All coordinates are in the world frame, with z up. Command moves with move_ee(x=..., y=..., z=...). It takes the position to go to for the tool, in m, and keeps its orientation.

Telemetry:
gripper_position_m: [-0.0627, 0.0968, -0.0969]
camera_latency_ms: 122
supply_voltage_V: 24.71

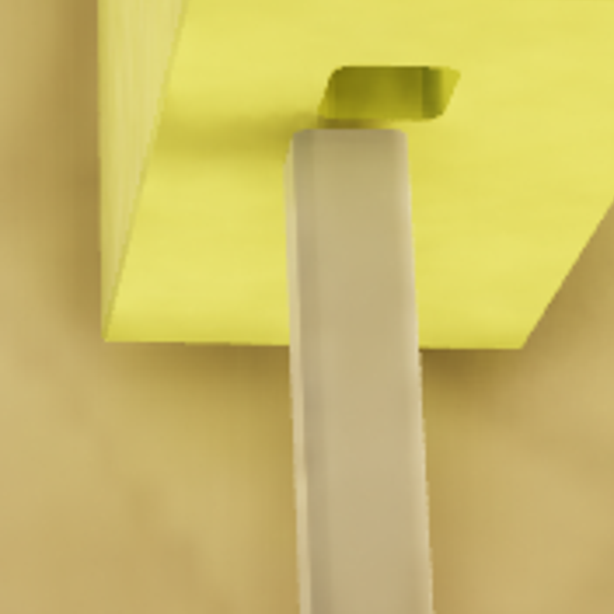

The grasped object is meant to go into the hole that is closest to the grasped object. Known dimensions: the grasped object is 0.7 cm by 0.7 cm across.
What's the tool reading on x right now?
-0.0627 m
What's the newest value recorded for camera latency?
122 ms
